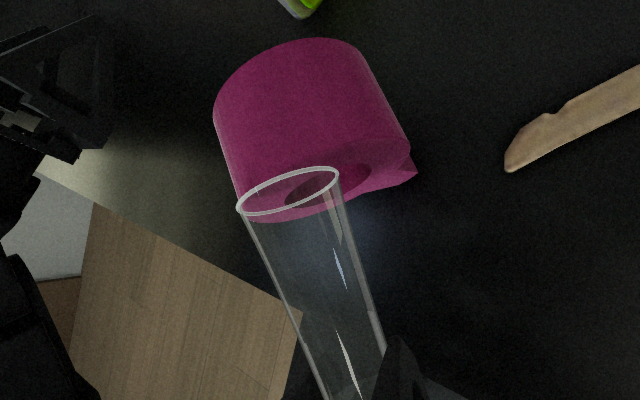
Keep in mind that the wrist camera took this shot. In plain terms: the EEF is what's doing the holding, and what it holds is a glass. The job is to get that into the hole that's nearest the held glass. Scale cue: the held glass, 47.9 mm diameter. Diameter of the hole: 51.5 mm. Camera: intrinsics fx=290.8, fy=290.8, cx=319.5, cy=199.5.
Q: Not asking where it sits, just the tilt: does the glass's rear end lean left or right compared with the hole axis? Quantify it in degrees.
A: 0 degrees
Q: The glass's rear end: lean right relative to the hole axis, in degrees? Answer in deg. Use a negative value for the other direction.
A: 0
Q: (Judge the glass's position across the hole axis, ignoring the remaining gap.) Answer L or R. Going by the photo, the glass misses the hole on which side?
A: L
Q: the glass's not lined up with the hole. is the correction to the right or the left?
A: to the right
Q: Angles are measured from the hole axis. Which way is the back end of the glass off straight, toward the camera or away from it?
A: Away from the camera, by 3°.
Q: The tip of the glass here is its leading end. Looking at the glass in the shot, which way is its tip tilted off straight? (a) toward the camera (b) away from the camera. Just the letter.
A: a
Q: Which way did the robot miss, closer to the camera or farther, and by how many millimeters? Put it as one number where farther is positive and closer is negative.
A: -30.0 mm
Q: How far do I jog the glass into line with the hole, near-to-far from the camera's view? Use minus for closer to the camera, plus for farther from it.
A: +30.0 mm
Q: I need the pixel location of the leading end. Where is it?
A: (288, 191)
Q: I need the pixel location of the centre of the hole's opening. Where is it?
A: (328, 188)
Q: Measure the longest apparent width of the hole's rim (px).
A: 94 px
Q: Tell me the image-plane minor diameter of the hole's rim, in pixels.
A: 28 px
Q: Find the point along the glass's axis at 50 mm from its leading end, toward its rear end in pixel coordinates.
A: (329, 301)
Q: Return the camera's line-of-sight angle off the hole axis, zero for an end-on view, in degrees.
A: 73 degrees
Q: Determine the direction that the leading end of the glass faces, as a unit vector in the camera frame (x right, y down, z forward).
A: [-0.36, -0.91, 0.23]
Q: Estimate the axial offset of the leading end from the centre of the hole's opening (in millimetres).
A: 3.9 mm
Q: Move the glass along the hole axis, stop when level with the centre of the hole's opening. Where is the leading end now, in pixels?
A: (285, 184)
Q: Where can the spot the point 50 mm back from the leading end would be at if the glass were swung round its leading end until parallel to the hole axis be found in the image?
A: (330, 301)
